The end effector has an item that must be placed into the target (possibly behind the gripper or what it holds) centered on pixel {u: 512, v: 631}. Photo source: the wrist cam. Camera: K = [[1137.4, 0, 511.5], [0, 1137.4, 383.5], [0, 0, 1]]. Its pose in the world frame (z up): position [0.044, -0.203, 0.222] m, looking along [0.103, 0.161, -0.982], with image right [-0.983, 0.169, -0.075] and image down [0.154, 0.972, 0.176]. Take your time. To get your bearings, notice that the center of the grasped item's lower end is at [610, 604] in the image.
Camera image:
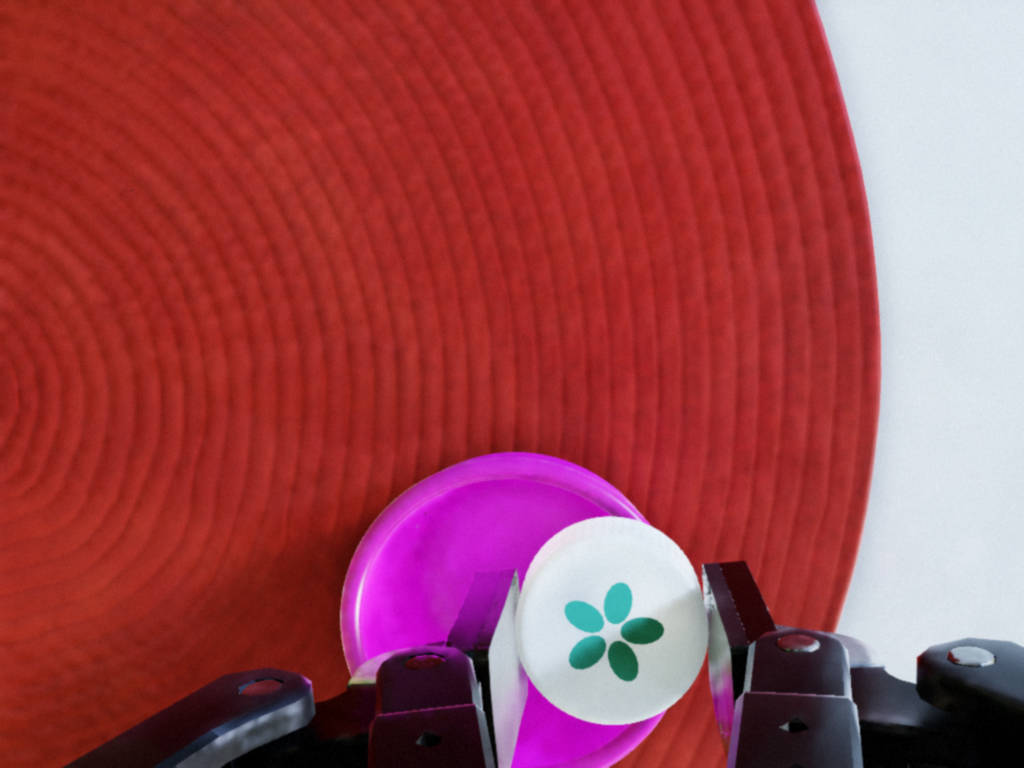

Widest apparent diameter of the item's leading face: 181 px
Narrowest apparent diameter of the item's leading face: 175 px
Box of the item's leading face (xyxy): [521, 515, 701, 691]
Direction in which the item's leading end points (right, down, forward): [0.09, -0.08, 0.99]
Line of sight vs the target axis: 23 degrees
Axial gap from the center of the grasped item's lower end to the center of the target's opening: 3 mm
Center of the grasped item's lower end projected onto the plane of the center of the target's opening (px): [610, 597]

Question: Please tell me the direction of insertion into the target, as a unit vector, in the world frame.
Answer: [0.00, 0.00, -1.00]

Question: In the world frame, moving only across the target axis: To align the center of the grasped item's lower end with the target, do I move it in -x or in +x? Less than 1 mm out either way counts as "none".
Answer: +x

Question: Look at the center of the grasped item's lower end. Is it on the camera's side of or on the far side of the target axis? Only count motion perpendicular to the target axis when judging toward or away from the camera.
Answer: Camera's side

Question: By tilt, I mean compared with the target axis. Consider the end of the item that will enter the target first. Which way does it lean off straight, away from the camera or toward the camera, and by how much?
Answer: Away from the camera, 5°

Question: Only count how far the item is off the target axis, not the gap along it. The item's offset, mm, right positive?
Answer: 16 mm

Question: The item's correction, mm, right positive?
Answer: -16 mm

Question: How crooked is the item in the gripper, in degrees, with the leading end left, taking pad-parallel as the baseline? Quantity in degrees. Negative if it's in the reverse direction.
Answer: 0
